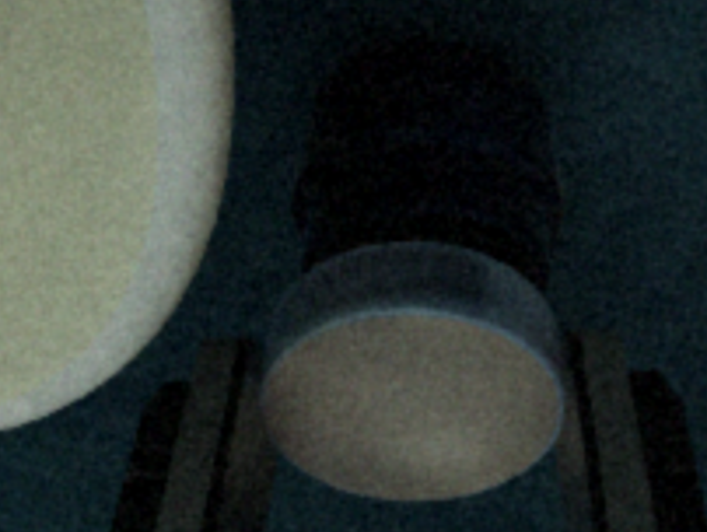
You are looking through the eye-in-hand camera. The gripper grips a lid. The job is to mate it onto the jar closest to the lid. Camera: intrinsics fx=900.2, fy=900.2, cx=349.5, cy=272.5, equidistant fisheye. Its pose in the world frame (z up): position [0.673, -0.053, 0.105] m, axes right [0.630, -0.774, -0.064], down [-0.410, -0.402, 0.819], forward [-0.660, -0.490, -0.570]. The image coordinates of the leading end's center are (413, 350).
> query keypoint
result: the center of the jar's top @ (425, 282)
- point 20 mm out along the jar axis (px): (422, 406)
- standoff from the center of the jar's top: 11.4 mm
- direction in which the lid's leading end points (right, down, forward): [0.06, -0.68, 0.73]
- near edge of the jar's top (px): (428, 202)
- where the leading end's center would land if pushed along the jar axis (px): (415, 282)
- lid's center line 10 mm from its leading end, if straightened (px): (410, 416)
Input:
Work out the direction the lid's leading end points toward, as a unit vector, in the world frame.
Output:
[-0.17, -0.13, -0.98]
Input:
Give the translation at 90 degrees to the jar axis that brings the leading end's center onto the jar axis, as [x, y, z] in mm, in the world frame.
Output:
[1.1, -1.1, 0.0]
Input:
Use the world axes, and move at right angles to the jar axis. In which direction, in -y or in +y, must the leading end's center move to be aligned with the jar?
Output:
-y
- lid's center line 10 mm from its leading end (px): (411, 407)
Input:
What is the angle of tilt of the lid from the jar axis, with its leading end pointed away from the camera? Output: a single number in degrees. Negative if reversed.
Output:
12
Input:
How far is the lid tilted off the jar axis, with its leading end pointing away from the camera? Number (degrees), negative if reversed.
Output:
12
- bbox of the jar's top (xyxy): [302, 203, 550, 344]
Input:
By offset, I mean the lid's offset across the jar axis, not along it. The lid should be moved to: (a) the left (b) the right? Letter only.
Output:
b
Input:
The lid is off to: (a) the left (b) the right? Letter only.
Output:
a
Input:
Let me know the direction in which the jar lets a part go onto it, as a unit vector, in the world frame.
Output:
[0.00, 0.00, -1.00]
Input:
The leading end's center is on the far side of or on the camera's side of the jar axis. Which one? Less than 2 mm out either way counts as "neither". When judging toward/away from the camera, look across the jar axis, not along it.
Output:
neither
